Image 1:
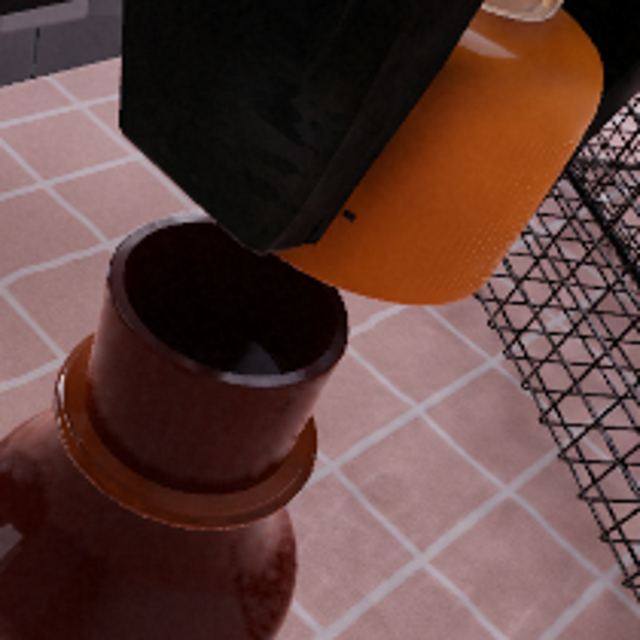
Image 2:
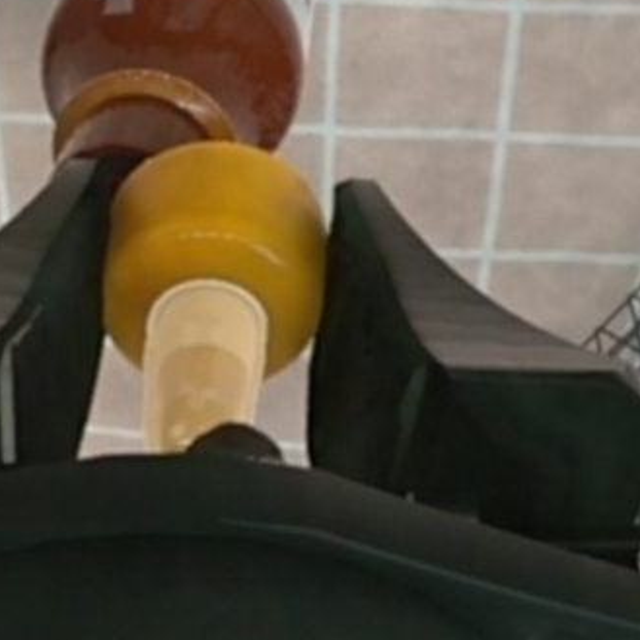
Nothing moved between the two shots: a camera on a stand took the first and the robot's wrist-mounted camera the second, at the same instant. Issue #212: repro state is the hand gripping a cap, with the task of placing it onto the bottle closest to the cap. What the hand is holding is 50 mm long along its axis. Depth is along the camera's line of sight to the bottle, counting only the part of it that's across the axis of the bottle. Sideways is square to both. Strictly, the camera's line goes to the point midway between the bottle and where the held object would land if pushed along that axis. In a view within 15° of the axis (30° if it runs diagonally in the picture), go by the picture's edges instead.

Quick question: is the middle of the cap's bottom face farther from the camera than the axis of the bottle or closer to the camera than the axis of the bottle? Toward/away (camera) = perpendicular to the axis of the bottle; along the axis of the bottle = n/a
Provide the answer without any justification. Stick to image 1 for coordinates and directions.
farther

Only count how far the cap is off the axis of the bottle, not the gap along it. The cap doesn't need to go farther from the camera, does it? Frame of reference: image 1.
No, it doesn't.

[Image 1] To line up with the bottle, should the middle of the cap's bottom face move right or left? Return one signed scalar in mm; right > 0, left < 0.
-6.8

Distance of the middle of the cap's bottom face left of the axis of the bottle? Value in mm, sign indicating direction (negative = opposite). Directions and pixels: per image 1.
-6.8

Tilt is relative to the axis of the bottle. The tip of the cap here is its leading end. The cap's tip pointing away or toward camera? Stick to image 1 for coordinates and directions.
toward

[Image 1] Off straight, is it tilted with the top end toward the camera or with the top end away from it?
Top away

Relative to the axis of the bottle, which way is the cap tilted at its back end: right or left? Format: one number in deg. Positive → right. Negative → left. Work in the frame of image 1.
+3

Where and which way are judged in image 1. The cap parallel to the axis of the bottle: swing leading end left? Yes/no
no
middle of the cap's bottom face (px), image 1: x=346, y=202
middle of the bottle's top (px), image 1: x=232, y=293
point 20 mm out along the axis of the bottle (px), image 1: x=308, y=100
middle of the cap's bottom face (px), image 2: x=216, y=235
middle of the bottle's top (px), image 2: x=121, y=215
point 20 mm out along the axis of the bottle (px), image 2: x=94, y=291
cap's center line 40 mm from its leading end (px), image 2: x=204, y=421
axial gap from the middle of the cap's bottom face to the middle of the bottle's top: 5.4 mm
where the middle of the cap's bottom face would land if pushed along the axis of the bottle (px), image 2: x=221, y=216
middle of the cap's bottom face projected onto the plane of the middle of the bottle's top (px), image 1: x=325, y=244
